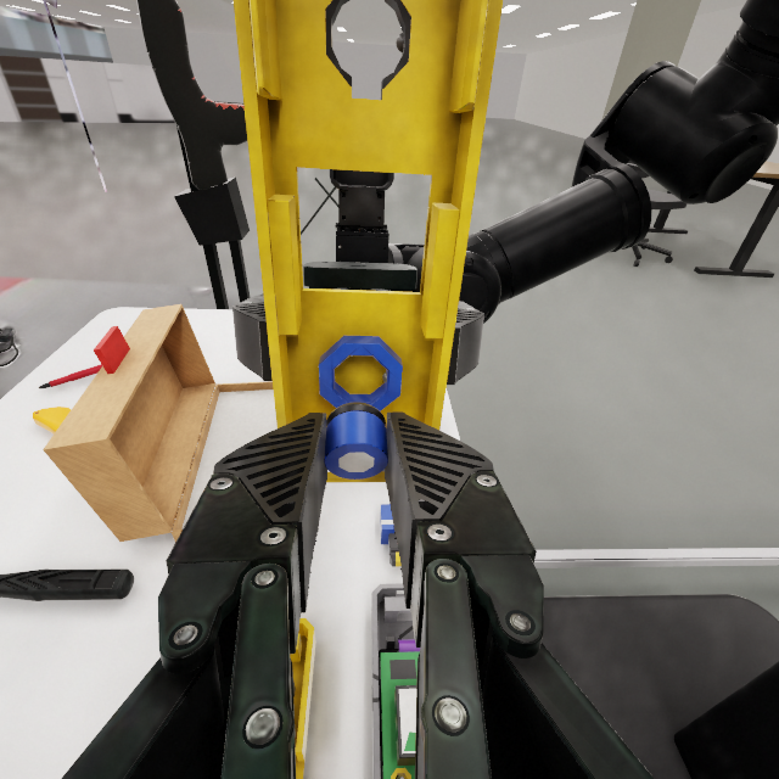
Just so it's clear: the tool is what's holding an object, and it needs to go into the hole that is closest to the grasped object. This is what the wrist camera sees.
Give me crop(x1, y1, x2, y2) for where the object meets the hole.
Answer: crop(290, 280, 480, 470)
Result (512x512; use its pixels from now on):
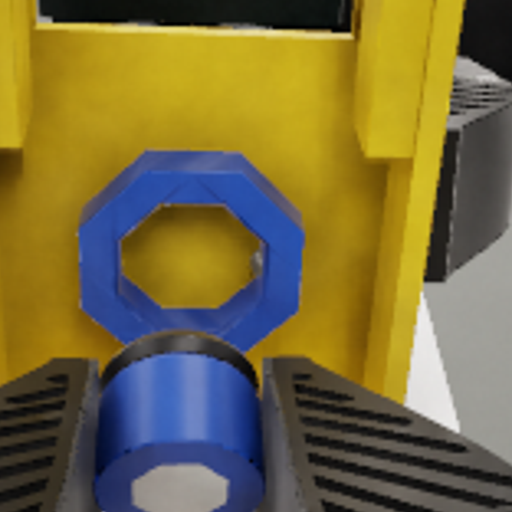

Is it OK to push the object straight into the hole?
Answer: No. Tilt the object's tail end 15 deg nearer to the camera, pivoting on its leading end. Move the object 2.0 mm to the right and 0.6 mm further from the camera. Then slide it straight in.
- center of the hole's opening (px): (190, 272)
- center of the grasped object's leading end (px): (179, 375)
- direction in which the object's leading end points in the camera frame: [-0.06, -0.72, 0.69]
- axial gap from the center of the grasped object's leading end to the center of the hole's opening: 29.5 mm
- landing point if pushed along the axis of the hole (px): (178, 269)
